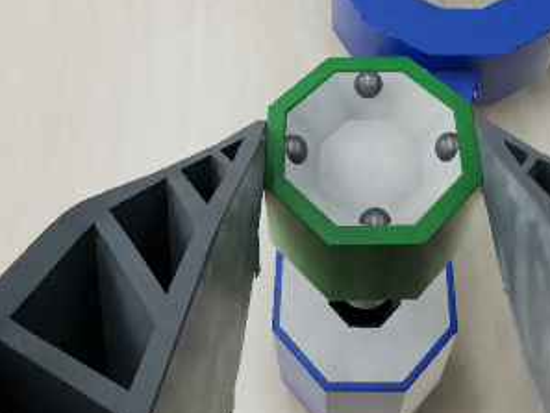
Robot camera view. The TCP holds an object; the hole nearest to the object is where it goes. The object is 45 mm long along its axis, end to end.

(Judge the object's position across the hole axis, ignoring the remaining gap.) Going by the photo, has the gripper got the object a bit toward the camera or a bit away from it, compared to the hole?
A bit toward the camera, 5.0 mm.

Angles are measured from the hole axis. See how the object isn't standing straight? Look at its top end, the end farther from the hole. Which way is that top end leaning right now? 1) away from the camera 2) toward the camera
1

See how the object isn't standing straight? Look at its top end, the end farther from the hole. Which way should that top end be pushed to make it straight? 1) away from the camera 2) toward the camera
2

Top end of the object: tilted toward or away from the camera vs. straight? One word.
away
